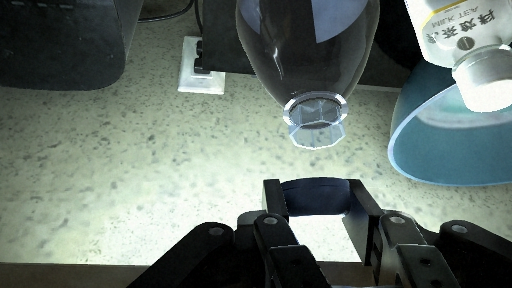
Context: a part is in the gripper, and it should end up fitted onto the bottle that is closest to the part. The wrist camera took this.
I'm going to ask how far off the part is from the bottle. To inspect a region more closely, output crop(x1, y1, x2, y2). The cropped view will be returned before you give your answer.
crop(220, 90, 390, 260)
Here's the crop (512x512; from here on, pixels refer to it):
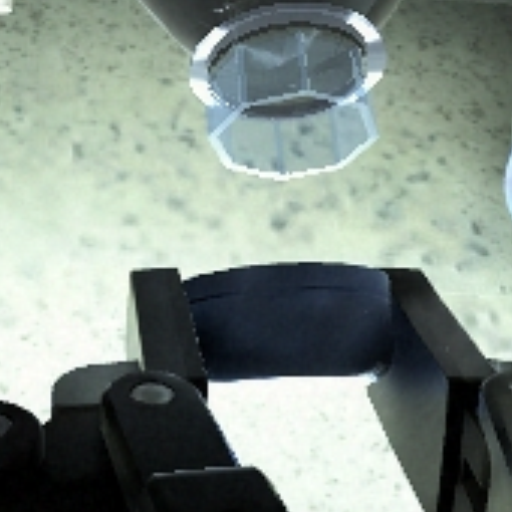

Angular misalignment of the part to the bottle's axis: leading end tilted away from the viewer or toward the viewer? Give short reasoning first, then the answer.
If it were straight, the part would be seen about 66° from end-on
It's seen about 80° from end-on
Its back end leans 80 - 66 = 14° away from the viewer, so its leading end points toward the viewer
Answer: toward

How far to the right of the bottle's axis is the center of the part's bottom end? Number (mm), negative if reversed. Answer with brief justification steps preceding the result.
Leading end at [277, 284], bottle at [293, 138]
Gap along the axis ≈ 23.9 mm
Pushed straight on, it lands at [266, 146]
Its miss has a component of 27.7 px to the left
Scale that way ≈ 6.37 px/mm
Offset = 27.7 / 6.37 = 4.3 mm
Answer: -4.3

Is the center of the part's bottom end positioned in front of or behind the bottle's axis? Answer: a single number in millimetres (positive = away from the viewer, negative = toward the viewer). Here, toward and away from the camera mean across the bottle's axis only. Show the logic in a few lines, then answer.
Leading end at [277, 284], bottle at [293, 138]
Gap along the axis ≈ 23.9 mm
Pushed straight on, it lands at [266, 146]
Its miss has a component of 5.8 px away from the viewer
Scale that way ≈ 3.24 px/mm
Offset = 5.8 / 3.24 = 1.8 mm
Answer: +1.8
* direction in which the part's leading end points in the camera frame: [-0.03, -0.96, 0.29]
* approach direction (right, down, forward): [0.00, -0.86, 0.50]
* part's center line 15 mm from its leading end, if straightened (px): [285, 380]
